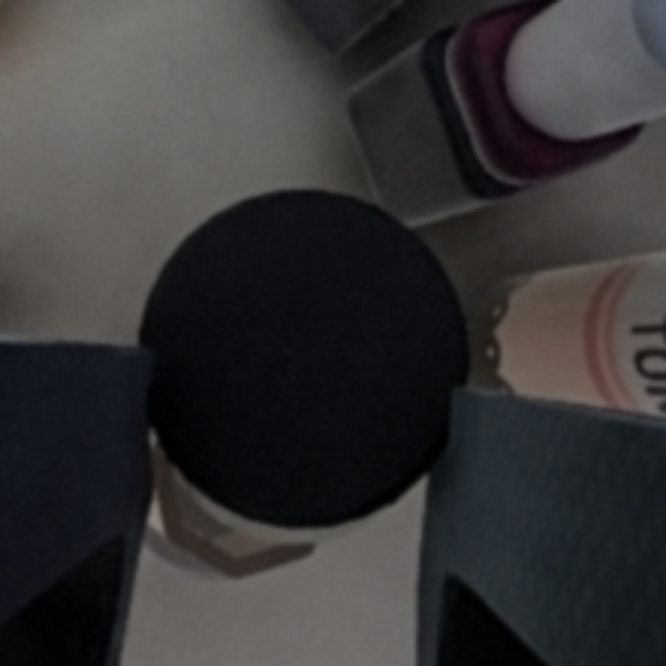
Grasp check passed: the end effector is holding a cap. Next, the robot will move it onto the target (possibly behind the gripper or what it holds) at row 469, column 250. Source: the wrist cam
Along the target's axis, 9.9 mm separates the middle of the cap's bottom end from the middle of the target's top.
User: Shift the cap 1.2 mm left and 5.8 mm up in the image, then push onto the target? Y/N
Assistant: No. That move goes the wrong way. Tilt the cap's back end 12° right and 9° down in the image, pivoting on its leading end. Move the cap 1.2 mm left and 5.8 mm down in the image. Then push it straight on.
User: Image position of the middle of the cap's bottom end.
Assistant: [296, 390]
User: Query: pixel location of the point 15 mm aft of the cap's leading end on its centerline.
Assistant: [303, 351]
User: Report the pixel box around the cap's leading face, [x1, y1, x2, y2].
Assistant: [153, 249, 438, 543]
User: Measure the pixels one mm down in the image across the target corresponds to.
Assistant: 14.3
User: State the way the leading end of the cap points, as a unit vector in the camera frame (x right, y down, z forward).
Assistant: [-0.04, 0.43, 0.90]
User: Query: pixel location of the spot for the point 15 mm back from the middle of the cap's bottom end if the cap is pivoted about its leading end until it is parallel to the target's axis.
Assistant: [355, 394]
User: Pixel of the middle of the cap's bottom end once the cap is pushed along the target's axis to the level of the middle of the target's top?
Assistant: [266, 388]
